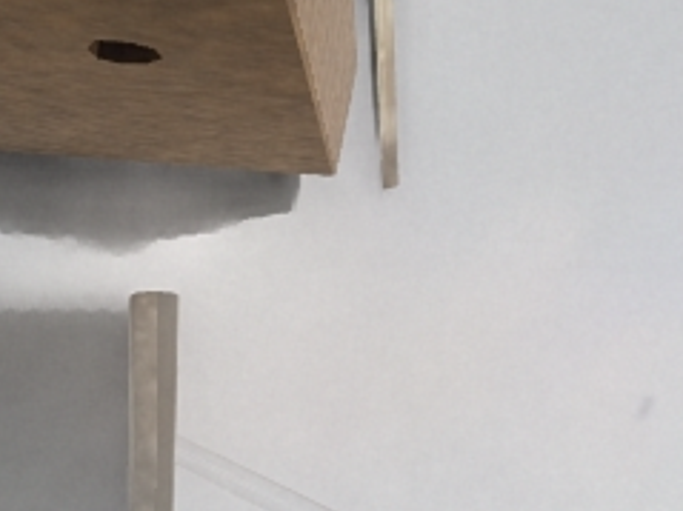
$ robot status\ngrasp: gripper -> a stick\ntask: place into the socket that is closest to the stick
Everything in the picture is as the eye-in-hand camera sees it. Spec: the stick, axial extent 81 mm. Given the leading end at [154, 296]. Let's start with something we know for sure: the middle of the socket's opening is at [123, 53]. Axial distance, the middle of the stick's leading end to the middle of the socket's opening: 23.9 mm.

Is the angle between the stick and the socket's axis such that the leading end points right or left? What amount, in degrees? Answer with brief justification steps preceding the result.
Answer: Leading end at [154, 296]
20 mm back along its center line: [150, 449]
If it were straight, that would be at [135, 446]
The difference has a component of 14.6 px right
At about 7.17 px/mm, that's 14.6 / 7.17 = 2.0 mm
Its rear end leans asin(2.0 / 20) = 6° that way, so its leading end points left
=> left, 6°

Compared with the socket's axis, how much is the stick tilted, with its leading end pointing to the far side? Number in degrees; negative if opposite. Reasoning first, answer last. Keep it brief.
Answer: If it were straight, the stick would be seen about 90° from end-on
It's seen about 79° from end-on
Its rear end leans 90 - 79 = 11° to the near side, so its leading end points to the far side
=> 11

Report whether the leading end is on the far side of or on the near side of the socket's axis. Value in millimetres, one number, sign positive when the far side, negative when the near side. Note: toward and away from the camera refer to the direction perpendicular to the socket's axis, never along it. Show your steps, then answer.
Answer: Leading end at [154, 296], socket at [123, 53]
Gap along the axis ≈ 23.9 mm
Pushed straight in, it lands at [181, 85]
Its miss has a component of 24.4 px to the far side
Scale that way ≈ 2.47 px/mm
Offset = 24.4 / 2.47 = 9.9 mm
=> 9.9

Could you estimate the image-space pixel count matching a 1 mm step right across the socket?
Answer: 9.2

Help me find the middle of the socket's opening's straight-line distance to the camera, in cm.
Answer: 10.0 cm
